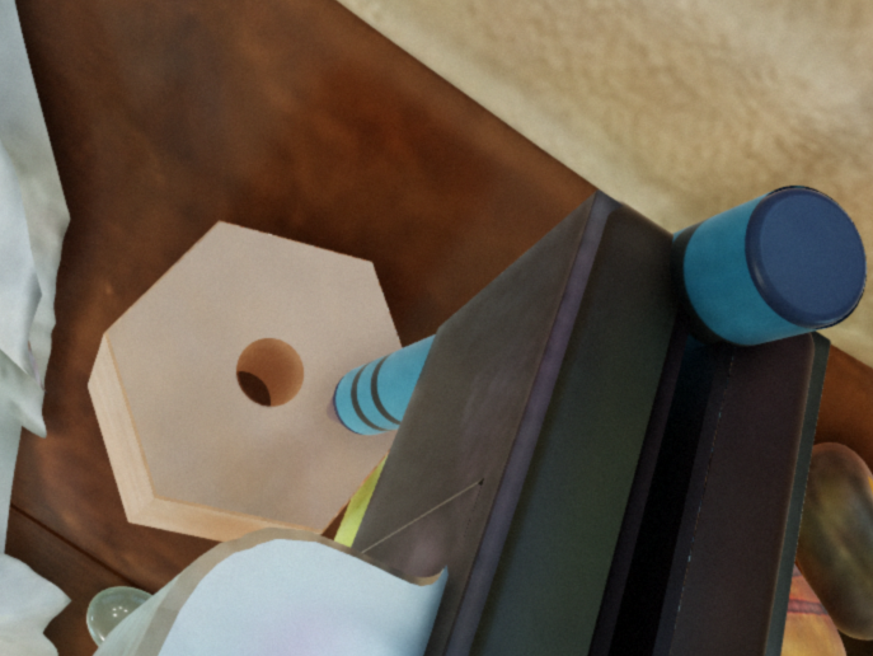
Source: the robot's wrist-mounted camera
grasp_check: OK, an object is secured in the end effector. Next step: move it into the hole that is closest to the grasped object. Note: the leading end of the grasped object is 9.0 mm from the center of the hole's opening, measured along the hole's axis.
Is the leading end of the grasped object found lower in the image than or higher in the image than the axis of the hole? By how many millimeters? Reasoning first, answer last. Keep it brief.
Leading end at [336, 410], hole at [270, 372]
Gap along the axis ≈ 9.0 mm
Pushed straight in, it lands at [317, 423]
Its miss has a component of 48.4 px toward the bottom of the picture
Scale that way ≈ 7.68 px/mm
Offset = 48.4 / 7.68 = 6.3 mm
=> Lower, 6.3 mm
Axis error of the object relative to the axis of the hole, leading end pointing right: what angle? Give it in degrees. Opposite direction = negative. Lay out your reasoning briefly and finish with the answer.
Leading end at [336, 410]
50 mm back along its center line: [515, 351]
If it were straight, that would be at [497, 301]
The difference has a component of 17.9 px right
At about 11.46 px/mm, that's 17.9 / 11.46 = 1.6 mm
Its tail end leans asin(1.6 / 50) = 2° that way, so its leading end points left
=> -2
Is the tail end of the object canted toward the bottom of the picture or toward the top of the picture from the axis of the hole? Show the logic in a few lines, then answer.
Leading end at [336, 410]
50 mm back along its center line: [515, 351]
If it were straight, that would be at [497, 301]
The difference has a component of 48.4 px toward the bottom of the picture
At about 11.97 px/mm, that's 48.4 / 11.97 = 4.0 mm
Its tail end leans asin(4.0 / 50) = 5° that way, so its leading end points toward the top of the picture
=> Down
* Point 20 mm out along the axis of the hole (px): [307, 334]
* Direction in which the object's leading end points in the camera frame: [-0.32, 0.20, 0.93]
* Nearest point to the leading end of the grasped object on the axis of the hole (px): [285, 356]
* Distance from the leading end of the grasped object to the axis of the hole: 9.0 mm
